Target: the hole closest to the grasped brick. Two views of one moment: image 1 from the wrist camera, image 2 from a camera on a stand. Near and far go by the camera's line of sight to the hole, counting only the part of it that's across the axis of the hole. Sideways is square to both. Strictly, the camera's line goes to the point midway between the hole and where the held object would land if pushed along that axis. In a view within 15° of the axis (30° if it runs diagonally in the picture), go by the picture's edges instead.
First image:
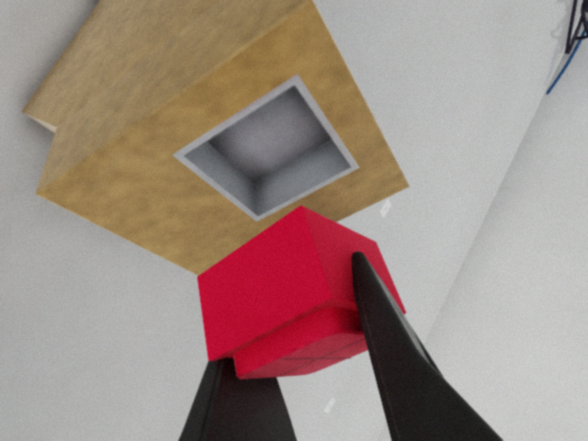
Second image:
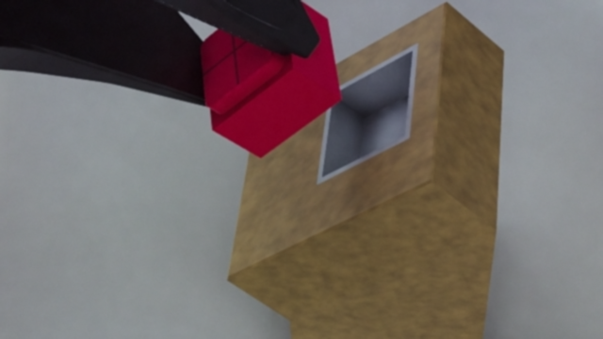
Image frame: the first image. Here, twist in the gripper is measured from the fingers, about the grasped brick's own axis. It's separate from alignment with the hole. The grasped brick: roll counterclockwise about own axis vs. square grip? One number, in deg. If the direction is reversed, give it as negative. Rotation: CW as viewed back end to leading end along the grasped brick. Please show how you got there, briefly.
Across its leading end, its midline runs from [245, 286] to [343, 225]
Square in the fingers, that would run from [238, 284] to [349, 229]
So it's rolled about 10° counterclockwise
So: 10
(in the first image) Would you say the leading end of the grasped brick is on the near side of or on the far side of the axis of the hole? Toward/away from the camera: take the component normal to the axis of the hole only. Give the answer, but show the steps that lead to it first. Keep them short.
The first image: leading end at [291, 258], hole at [273, 161]
The second image: leading end at [294, 88], hole at [367, 113]
Let g be the gap along the axis, d the offset away from the first image's camera, and s the offset to the right in the first image
s ≈ -0.4 mm
In the first image it looks 23.4 mm out along the axis: 0.69 g + 0.72 d = 23.4
In the second image it looks 20.9 mm out along the axis: 0.85 g - 0.22 d - 0.48 s = 20.9
Solving: g = 26.3 mm, d = 7.3 mm
So: far side
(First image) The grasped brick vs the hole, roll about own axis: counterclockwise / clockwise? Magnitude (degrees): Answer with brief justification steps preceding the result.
Across its leading end, its midline runs from [245, 286] to [343, 225]
Matched to the hole, that would run from [238, 284] to [349, 229]
So it's rolled about 10° counterclockwise
So: 10 deg counterclockwise
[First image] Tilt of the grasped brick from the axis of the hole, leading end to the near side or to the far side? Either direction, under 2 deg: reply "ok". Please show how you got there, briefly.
If it were straight, the grasped brick would be seen about 59° from end-on
It's seen about 65° from end-on
Its back end leans 65 - 59 = 6° to the far side, so its leading end points to the near side
So: near side
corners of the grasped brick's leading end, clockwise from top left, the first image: [196, 276], [300, 204], [376, 241], [284, 293]
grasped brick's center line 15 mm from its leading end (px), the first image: [308, 317]
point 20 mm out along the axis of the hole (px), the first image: [285, 219]
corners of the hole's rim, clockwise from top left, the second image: [333, 94], [412, 50], [404, 135], [321, 177]
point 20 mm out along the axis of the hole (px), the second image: [320, 77]
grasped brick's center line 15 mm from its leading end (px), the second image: [257, 65]
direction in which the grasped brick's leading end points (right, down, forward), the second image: [0.69, 0.40, 0.60]
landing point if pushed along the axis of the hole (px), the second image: [356, 135]
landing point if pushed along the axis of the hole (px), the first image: [275, 180]
